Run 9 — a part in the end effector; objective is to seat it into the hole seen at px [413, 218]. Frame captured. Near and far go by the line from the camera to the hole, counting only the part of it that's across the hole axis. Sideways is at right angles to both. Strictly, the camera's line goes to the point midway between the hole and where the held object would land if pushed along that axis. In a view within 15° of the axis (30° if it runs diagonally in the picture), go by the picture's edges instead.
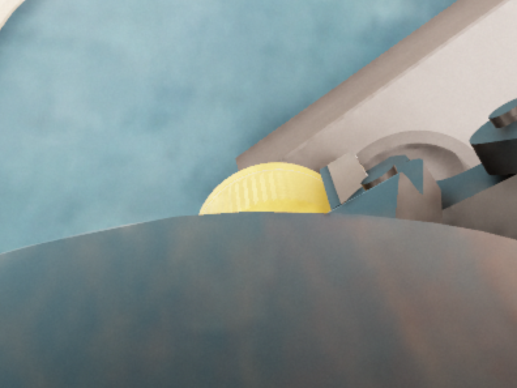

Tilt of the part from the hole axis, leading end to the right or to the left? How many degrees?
Right, 3°
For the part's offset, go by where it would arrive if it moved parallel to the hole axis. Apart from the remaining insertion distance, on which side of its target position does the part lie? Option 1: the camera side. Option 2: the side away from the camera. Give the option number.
1
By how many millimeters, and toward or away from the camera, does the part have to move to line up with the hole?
13.5 mm away from the camera.
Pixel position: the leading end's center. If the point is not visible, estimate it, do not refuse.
[275, 240]
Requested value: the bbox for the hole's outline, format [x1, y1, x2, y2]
[337, 143, 487, 290]
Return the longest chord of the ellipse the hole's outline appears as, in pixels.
155 px
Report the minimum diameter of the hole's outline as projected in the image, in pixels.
142 px
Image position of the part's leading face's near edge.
[236, 172]
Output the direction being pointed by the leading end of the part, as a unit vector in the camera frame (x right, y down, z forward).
[-0.12, -0.26, 0.96]
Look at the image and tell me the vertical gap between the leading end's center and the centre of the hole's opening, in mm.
9.6 mm
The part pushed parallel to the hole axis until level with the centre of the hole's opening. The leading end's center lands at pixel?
[269, 222]
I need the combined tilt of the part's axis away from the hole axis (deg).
3°
